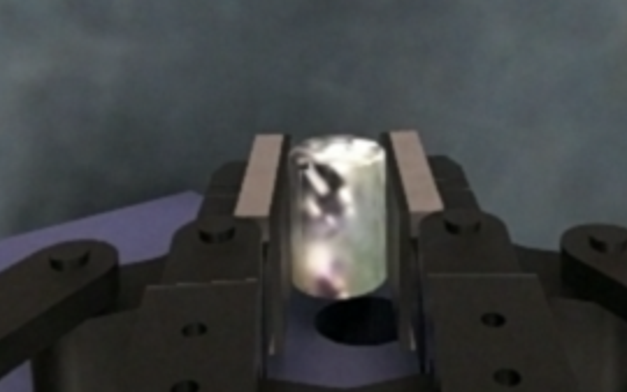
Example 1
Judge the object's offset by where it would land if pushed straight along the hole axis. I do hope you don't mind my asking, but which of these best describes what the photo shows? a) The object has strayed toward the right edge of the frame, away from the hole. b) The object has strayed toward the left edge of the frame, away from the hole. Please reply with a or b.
b
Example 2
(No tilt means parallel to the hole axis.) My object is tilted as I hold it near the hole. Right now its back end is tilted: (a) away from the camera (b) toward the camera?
b
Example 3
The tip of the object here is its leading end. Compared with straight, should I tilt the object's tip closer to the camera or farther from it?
Closer to the camera.
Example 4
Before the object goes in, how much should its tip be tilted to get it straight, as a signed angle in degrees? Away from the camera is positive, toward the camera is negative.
-3°
